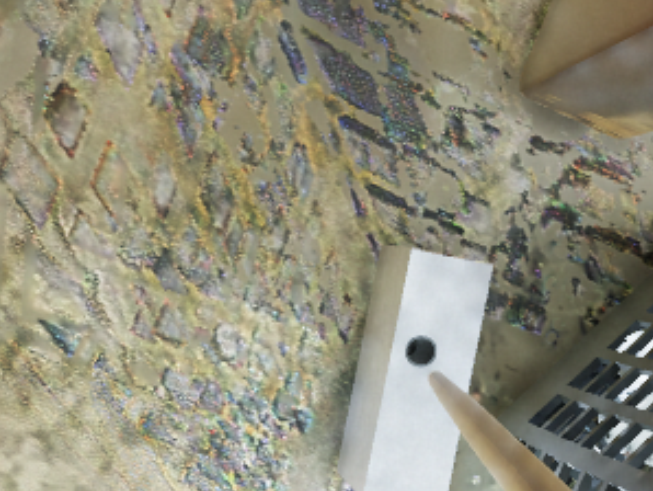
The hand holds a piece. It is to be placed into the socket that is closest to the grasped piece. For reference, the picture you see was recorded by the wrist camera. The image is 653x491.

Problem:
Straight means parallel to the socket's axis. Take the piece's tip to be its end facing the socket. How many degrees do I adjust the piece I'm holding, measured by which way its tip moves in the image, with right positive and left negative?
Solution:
-4°
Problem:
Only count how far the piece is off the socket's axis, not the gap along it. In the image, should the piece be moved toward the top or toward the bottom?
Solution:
Top
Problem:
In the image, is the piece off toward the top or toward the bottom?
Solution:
Bottom
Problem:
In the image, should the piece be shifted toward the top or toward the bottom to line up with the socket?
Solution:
Toward the top
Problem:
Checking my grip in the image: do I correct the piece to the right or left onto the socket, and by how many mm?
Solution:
Right, 3 mm
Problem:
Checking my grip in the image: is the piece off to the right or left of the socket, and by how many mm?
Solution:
Left, 3 mm
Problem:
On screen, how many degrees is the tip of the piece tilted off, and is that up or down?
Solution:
3°, up
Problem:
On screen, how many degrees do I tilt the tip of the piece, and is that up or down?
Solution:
3°, down
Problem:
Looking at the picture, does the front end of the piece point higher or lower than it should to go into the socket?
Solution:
higher
